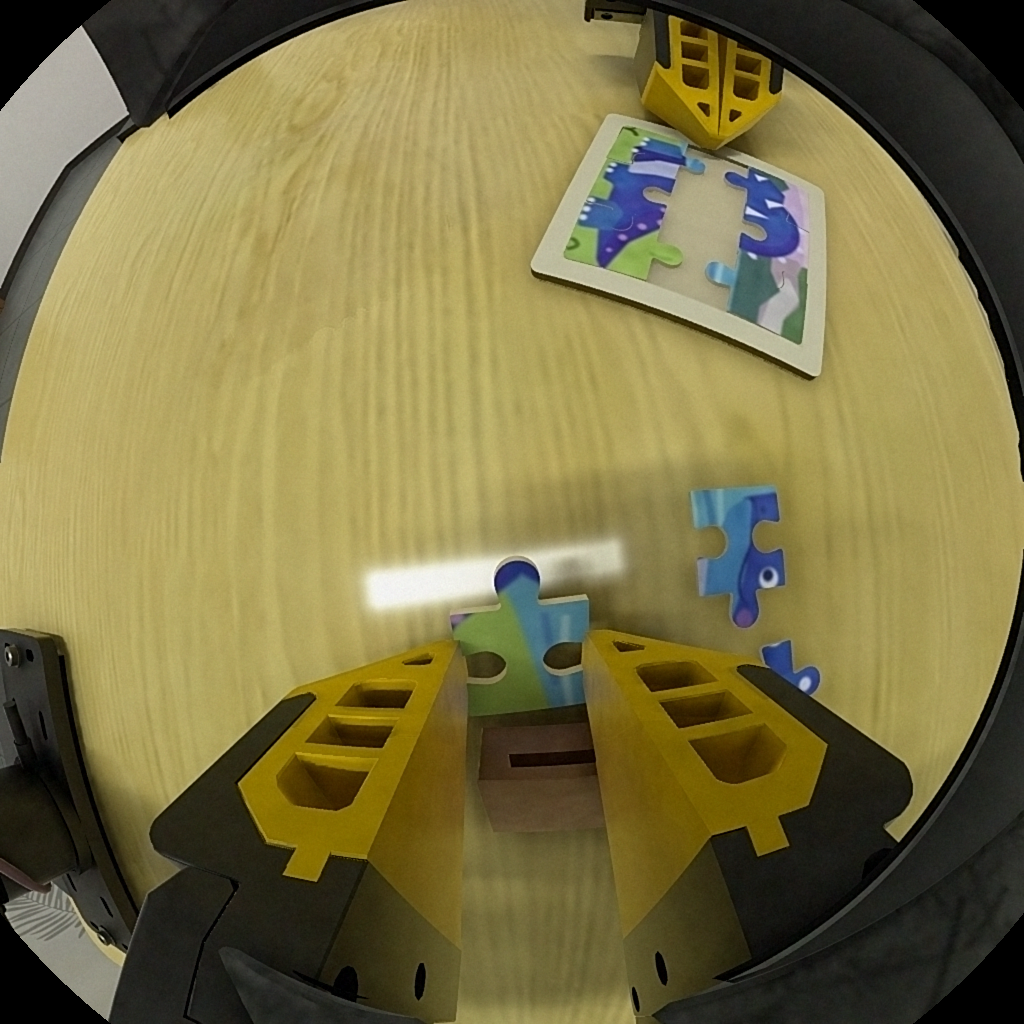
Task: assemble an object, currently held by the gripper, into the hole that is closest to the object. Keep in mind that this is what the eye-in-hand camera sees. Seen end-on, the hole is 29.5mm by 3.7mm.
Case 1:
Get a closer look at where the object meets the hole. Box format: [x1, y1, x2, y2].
[360, 530, 720, 890]
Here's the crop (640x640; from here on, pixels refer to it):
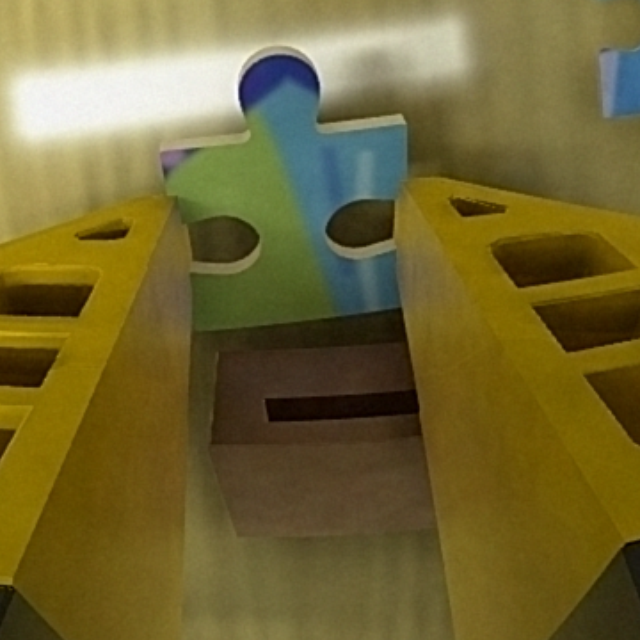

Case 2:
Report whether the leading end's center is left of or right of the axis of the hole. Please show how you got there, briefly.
Leading end at (300, 315), hole at (383, 404)
Gap along the axis ≈ 3.3 mm
Pushed straight in, it lands at (301, 330)
Its miss has a component of 76.9 px left
Scale that way ≈ 7.79 px/mm
Offset = 76.9 / 7.79 = 9.9 mm
Answer: Left

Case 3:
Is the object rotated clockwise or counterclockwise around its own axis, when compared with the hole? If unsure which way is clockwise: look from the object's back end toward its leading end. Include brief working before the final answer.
Across its leading end, its midline runs from (195, 326) to (404, 301)
Matched to the hole, that would run from (195, 318) to (405, 308)
So it's rolled about 6° counterclockwise
Answer: Counterclockwise

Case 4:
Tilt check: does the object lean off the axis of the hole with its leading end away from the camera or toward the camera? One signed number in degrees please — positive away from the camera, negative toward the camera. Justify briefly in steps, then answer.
If it were straight, the object would be seen about 39° from end-on
It's seen about 44° from end-on
Its back end leans 44 - 39 = 5° away from the camera, so its leading end points toward the camera
Answer: -5

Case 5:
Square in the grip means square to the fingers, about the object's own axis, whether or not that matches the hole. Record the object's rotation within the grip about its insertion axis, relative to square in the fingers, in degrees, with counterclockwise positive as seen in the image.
+3°

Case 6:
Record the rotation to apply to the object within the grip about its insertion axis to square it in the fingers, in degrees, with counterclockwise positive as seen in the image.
-3°

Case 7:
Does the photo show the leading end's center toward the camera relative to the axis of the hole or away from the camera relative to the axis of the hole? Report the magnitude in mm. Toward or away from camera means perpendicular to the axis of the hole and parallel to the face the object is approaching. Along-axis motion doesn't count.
Away, 12.9 mm

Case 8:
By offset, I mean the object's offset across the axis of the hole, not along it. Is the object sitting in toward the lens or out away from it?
out
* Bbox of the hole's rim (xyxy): [263, 380, 502, 422]
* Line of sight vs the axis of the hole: 32°
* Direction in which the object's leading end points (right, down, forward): [0.09, 0.93, 0.35]
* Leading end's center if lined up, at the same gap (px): (383, 390)
